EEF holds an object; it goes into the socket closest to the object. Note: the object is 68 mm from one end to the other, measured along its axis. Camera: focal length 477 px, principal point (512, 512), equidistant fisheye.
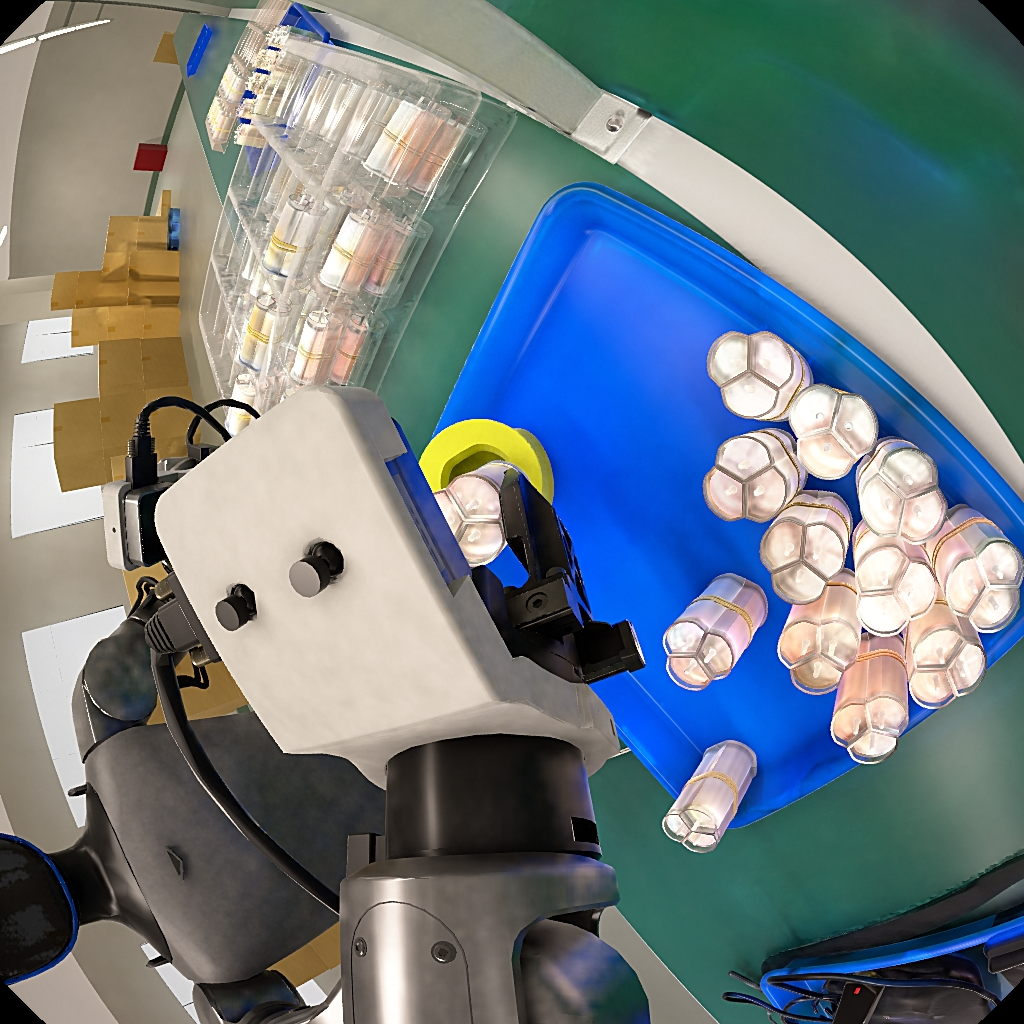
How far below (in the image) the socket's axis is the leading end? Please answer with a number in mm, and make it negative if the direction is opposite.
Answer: 8.9
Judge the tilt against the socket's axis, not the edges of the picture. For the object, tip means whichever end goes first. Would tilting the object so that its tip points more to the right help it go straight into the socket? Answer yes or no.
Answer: no
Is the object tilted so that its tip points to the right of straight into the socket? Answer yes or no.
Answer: yes
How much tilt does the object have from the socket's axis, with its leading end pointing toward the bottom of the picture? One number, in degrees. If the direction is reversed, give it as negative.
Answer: -7
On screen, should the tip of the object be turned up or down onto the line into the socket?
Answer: down
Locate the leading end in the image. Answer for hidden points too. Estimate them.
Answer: (496, 499)
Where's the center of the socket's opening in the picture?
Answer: (478, 481)
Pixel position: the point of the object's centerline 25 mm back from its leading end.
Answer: (485, 506)
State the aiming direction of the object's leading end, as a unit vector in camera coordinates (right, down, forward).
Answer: [0.16, -0.15, 0.98]
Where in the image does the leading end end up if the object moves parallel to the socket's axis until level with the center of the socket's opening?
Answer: (496, 499)
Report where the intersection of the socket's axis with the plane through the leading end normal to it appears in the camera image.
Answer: (477, 481)
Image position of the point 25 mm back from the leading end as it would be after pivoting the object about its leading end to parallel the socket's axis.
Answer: (495, 499)
